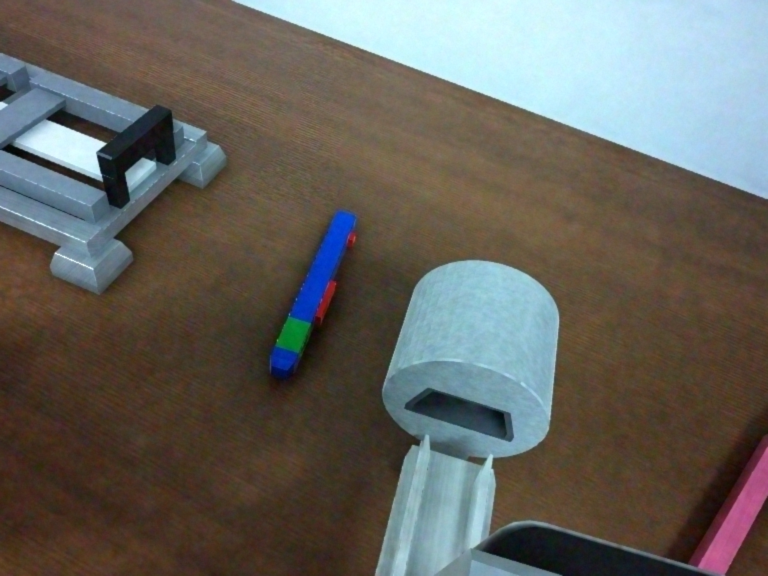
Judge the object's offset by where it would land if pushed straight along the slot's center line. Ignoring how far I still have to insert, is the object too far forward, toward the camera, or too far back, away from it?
It's too far back.
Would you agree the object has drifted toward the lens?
No
